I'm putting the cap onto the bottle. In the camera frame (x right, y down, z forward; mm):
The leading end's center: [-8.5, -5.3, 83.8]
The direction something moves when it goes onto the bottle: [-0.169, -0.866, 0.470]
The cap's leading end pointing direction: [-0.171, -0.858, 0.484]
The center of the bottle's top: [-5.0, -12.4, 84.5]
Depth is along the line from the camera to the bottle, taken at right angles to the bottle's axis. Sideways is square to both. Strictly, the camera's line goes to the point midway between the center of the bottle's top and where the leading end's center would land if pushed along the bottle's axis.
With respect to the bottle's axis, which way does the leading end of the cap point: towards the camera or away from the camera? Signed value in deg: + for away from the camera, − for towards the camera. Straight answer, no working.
1
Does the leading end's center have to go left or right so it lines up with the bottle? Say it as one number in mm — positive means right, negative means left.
5
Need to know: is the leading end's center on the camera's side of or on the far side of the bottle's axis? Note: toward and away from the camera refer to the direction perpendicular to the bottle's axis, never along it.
Far side
